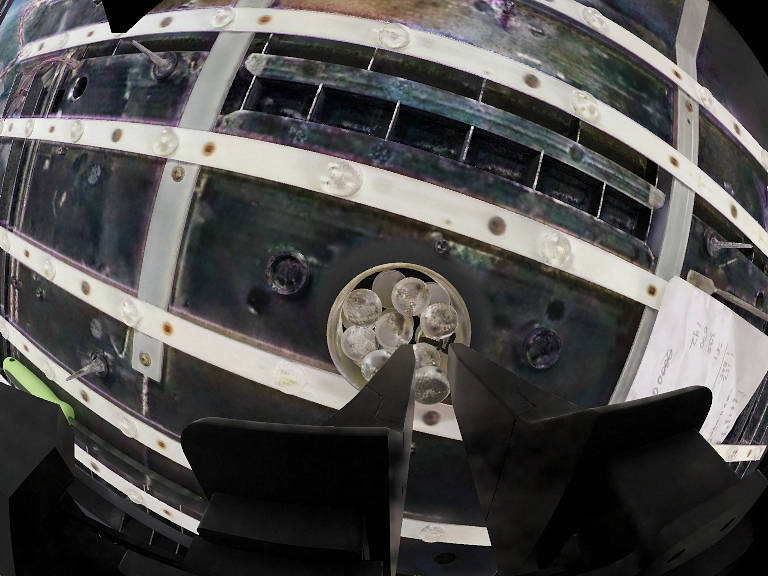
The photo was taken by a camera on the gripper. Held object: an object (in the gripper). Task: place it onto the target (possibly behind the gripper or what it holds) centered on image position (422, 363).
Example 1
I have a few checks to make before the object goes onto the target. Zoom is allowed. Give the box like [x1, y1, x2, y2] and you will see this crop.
[390, 310, 500, 420]
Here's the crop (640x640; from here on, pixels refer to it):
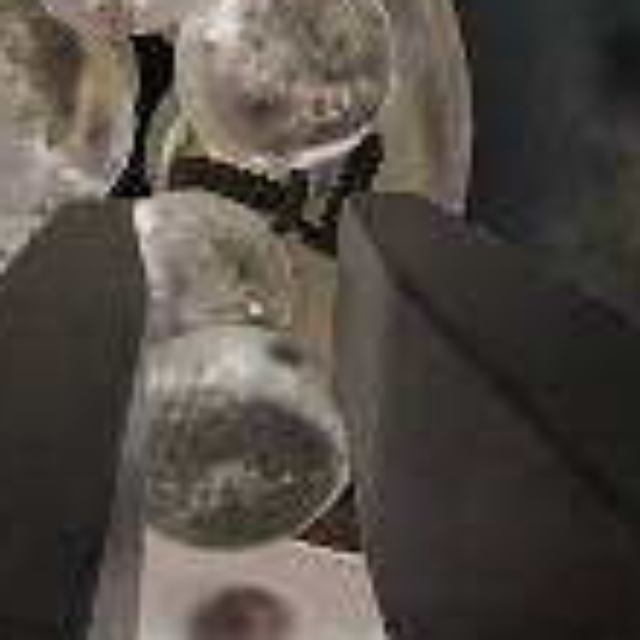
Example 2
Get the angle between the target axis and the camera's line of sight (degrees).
20°
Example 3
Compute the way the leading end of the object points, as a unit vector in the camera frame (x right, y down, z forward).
[0.03, -0.30, 0.95]
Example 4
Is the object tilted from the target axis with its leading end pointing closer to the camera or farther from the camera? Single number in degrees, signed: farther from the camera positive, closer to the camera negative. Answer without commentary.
-10
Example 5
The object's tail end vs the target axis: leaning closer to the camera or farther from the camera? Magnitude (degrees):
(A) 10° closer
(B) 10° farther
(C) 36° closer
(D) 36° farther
B
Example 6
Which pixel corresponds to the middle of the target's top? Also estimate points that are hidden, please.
(188, 311)
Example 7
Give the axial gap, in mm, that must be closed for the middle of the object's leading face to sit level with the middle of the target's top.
22 mm
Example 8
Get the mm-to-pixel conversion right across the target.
14.2
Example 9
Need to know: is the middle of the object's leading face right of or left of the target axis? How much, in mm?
0 mm
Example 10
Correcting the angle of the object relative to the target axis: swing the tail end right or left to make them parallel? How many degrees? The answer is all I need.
right, 4°
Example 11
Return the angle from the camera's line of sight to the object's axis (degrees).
34°
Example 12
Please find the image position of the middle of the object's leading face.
(227, 433)
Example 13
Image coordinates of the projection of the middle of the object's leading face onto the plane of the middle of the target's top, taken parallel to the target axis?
(194, 313)
